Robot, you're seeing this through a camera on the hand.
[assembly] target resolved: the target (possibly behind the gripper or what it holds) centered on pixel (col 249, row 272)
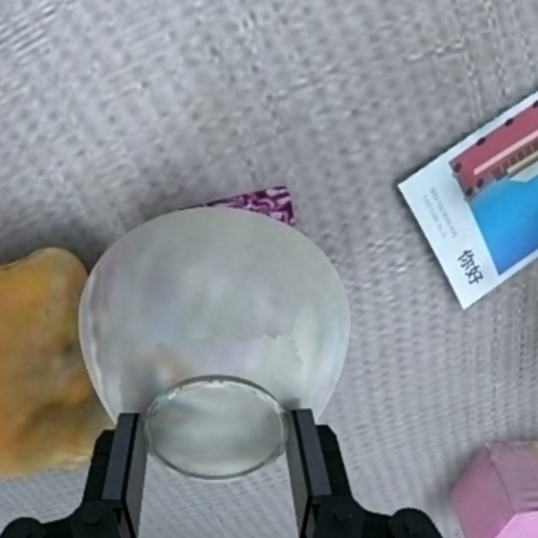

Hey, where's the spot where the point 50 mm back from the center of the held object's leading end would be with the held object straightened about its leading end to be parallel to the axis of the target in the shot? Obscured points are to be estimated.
(215,419)
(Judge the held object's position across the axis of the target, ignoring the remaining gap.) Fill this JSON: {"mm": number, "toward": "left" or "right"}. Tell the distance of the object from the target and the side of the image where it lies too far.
{"mm": 18.6, "toward": "left"}
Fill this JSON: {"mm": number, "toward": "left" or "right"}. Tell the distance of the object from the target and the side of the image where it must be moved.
{"mm": 18.6, "toward": "right"}
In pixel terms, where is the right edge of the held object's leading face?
(349,324)
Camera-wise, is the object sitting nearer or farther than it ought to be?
nearer
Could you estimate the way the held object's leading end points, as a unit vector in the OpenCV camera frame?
[0.00, -0.56, 0.83]
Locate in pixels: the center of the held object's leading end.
(214,335)
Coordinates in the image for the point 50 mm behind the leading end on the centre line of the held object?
(215,416)
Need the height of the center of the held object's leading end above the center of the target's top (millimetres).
62.6 mm
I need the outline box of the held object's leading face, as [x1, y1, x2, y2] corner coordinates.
[79, 206, 349, 429]
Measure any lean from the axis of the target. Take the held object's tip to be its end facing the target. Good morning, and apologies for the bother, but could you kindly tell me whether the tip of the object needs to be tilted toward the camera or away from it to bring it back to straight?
Toward
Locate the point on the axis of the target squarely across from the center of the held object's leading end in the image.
(258,341)
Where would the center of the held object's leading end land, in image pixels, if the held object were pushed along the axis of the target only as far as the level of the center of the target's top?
(213,266)
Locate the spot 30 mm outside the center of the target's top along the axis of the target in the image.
(253,301)
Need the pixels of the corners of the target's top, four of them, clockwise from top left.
(172,210), (288,184), (313,326), (215,346)
